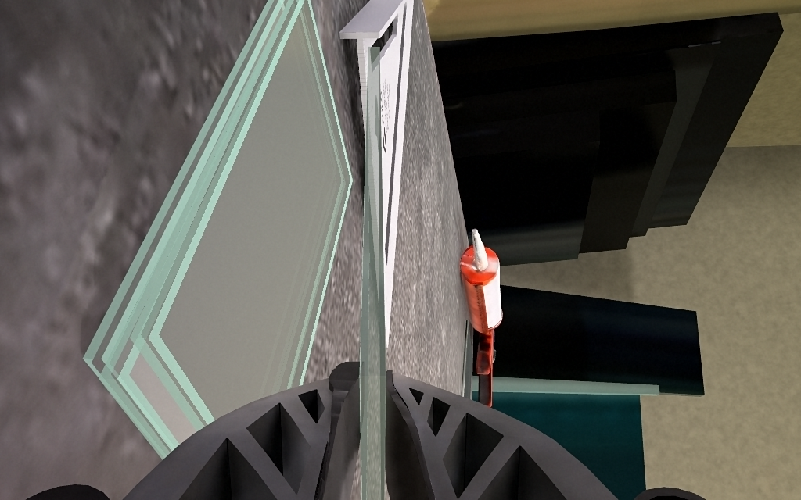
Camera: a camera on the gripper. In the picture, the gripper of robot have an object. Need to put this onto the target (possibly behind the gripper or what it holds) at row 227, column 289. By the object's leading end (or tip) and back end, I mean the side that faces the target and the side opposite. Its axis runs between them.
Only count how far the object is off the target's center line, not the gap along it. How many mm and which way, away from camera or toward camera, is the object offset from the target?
18.1 mm toward the camera.

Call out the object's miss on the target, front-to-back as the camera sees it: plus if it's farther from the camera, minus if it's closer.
-18.1 mm

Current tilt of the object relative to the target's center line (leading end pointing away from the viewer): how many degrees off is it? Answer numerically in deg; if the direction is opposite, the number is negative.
-12

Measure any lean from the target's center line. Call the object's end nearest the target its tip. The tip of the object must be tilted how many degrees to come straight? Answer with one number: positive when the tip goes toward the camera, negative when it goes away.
-12°

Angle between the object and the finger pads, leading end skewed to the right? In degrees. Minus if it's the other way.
-90

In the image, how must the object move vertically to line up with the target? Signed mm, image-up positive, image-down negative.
+19.0 mm

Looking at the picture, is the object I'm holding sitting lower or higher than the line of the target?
lower

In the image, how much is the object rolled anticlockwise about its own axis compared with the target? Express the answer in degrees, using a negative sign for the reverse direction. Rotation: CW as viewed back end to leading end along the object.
-13

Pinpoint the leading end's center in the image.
[366, 291]

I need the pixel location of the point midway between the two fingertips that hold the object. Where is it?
[372, 423]

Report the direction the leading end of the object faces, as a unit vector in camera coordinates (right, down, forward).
[-1.00, 0.00, -0.04]

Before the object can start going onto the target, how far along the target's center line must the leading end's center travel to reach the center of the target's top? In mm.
29.2 mm

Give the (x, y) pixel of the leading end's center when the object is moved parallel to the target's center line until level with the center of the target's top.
[268, 290]

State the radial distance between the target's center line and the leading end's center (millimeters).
26.2 mm
